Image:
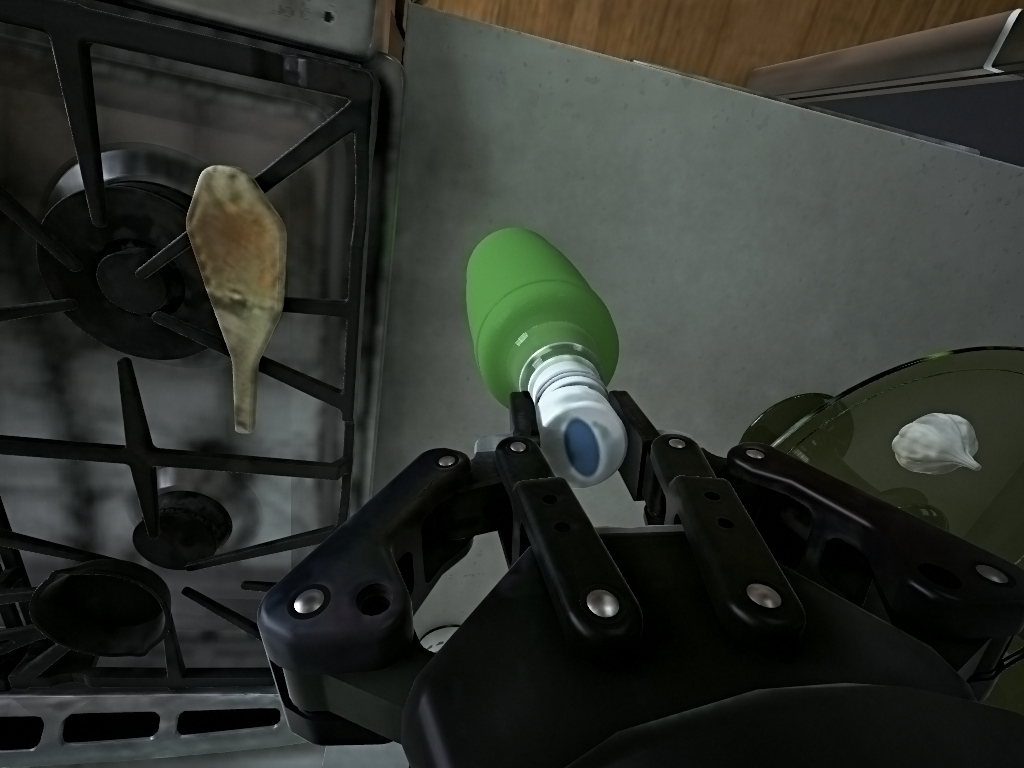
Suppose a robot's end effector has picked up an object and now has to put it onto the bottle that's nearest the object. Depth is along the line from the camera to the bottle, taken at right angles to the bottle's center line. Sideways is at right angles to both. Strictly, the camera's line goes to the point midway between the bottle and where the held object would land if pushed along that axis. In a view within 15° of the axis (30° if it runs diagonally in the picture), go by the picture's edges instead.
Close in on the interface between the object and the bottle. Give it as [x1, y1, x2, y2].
[500, 320, 640, 460]
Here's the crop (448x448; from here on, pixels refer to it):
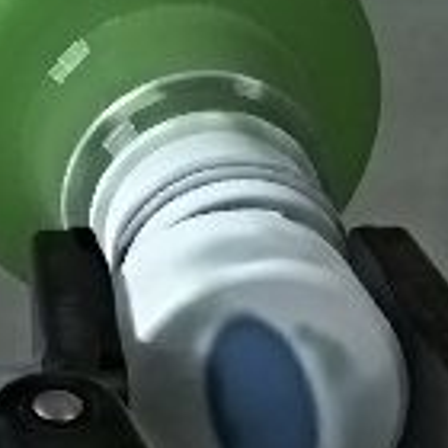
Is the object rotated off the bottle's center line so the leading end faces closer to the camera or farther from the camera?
Farther
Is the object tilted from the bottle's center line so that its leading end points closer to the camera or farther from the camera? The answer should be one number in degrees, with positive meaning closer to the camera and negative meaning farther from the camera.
-10
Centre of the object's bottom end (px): (230, 342)
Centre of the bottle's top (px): (241, 298)
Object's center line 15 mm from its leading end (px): (258, 401)
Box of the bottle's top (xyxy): [126, 195, 355, 395]
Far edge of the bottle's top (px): (280, 385)
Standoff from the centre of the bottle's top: 7 mm
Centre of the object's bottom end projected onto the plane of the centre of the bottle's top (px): (216, 310)
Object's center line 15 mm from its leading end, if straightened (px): (265, 423)
